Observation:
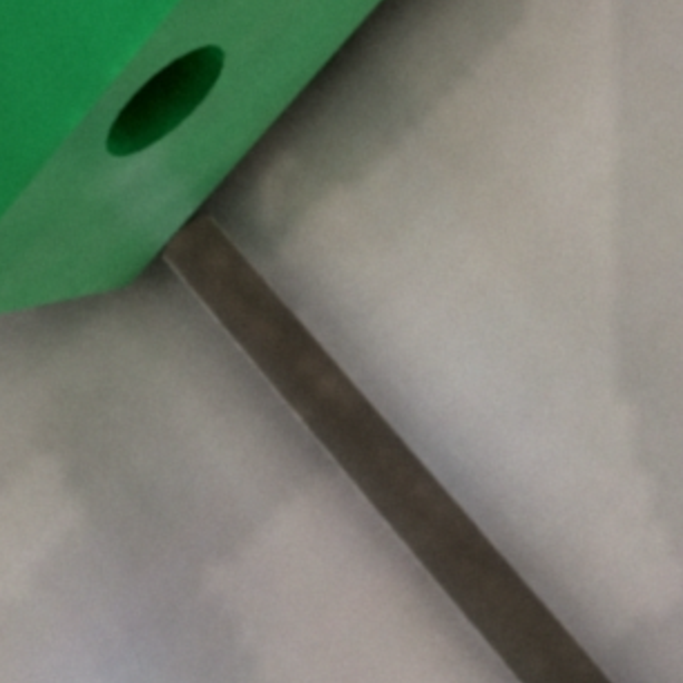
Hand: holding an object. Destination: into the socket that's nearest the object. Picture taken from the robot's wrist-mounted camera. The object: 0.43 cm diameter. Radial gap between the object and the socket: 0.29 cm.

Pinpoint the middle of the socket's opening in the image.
(166, 102)
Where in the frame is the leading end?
(188, 237)
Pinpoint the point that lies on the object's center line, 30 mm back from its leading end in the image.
(481, 582)
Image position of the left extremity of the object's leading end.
(164, 258)
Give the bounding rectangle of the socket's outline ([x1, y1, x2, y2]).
[105, 45, 224, 157]
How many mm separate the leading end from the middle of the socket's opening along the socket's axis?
6.1 mm
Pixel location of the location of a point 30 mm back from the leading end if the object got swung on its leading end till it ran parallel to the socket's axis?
(489, 575)
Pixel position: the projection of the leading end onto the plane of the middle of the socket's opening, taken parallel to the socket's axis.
(133, 176)
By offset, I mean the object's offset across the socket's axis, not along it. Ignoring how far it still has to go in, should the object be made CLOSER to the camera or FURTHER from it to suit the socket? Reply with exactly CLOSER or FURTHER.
CLOSER
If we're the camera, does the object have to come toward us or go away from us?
toward us
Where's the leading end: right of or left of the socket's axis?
Left
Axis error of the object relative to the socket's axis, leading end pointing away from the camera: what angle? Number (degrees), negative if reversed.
4
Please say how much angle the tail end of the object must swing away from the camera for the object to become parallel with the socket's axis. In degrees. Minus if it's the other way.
4
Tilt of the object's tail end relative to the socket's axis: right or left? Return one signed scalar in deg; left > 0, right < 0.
1
